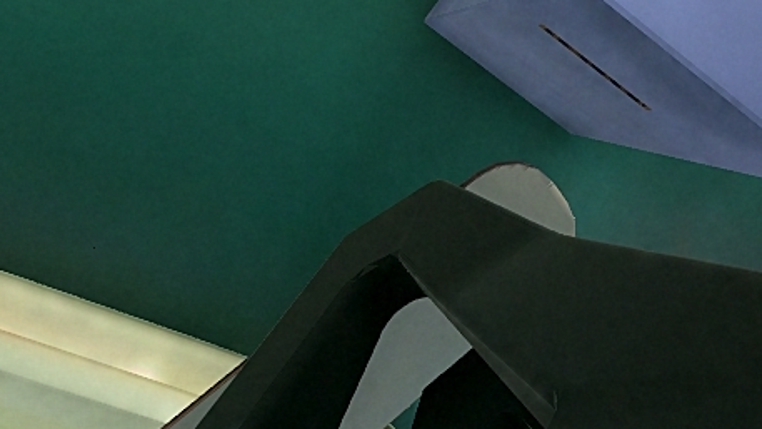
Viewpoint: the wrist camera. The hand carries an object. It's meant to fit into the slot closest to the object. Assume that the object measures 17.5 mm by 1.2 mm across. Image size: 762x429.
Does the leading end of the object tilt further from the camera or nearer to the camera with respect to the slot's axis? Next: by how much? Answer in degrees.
1° further

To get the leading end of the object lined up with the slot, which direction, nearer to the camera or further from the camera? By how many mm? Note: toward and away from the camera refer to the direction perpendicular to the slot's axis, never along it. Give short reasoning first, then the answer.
Leading end at [558, 190], slot at [595, 68]
Gap along the axis ≈ 17.1 mm
Pushed straight in, it lands at [631, 76]
Its miss has a component of 12.1 px nearer to the camera
Scale that way ≈ 1.83 px/mm
Offset = 12.1 / 1.83 = 6.6 mm
=> 6.6 mm further

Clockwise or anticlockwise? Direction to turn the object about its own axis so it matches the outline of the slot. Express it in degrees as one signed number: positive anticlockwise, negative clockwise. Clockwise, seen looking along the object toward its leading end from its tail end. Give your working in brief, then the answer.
Across its leading end, its midline runs from [534, 155] to [583, 225]
Matched to the slot, that would run from [531, 153] to [586, 228]
So it's rolled about 9° clockwise
=> 9

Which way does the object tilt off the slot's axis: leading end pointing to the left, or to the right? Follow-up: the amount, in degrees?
17° right
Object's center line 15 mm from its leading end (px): [461, 272]
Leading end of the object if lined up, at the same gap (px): [527, 174]
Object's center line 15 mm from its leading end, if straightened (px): [489, 300]
